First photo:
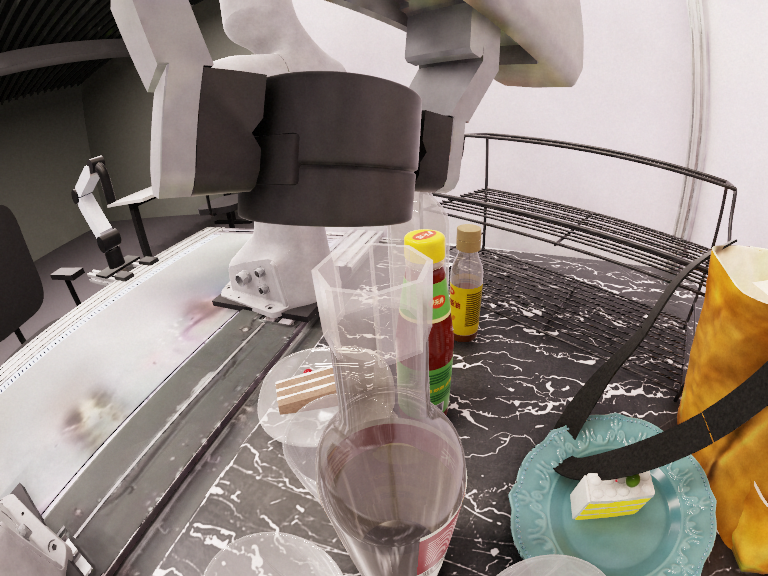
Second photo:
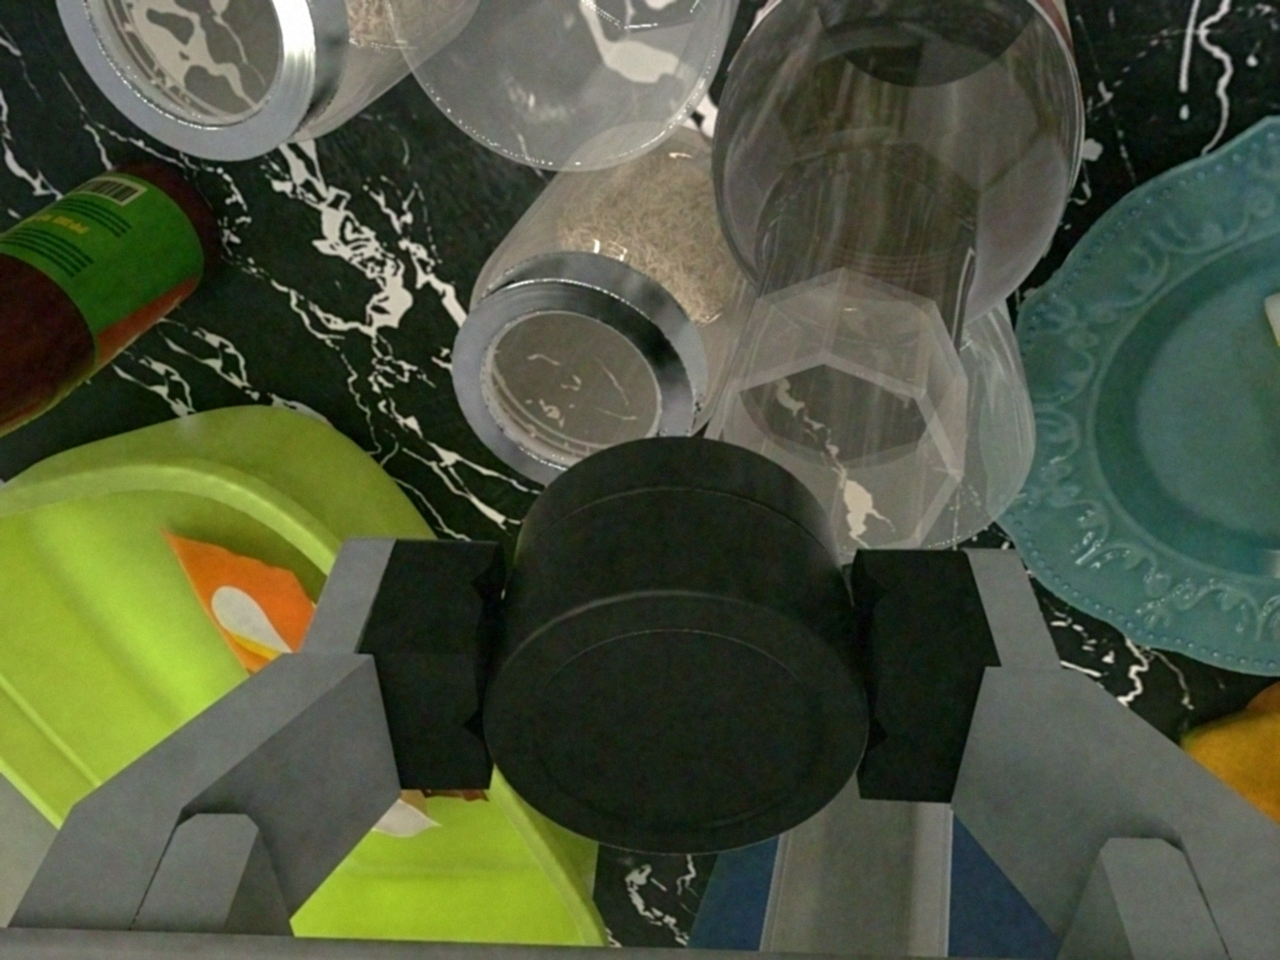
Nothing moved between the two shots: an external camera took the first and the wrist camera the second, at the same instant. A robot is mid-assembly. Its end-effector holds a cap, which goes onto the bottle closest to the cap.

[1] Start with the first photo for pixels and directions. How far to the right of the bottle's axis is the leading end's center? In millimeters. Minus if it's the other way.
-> -9

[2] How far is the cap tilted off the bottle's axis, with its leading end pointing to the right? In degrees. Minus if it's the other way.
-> -9

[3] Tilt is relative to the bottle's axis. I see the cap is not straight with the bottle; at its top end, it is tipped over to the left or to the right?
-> It is tipped to the right.

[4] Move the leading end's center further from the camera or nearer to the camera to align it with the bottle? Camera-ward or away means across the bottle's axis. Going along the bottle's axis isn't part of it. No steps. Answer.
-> further

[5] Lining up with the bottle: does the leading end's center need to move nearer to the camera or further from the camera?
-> further

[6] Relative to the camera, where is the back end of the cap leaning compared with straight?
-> Away from the camera

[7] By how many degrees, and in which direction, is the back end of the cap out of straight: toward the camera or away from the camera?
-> 9°, away from the camera
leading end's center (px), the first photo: (325, 213)
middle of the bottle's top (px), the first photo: (372, 265)
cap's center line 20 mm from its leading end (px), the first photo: (330, 110)
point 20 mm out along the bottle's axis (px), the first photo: (365, 182)
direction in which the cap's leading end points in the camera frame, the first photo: [-0.07, 0.94, 0.33]
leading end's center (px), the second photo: (676, 567)
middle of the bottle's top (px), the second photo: (825, 466)
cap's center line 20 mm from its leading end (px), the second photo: (674, 711)
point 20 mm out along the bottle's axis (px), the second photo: (801, 586)
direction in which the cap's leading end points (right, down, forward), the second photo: [0.04, -0.57, 0.82]
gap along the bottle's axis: 17 mm
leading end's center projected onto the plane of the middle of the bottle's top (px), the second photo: (708, 473)
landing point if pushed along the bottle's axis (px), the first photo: (335, 289)
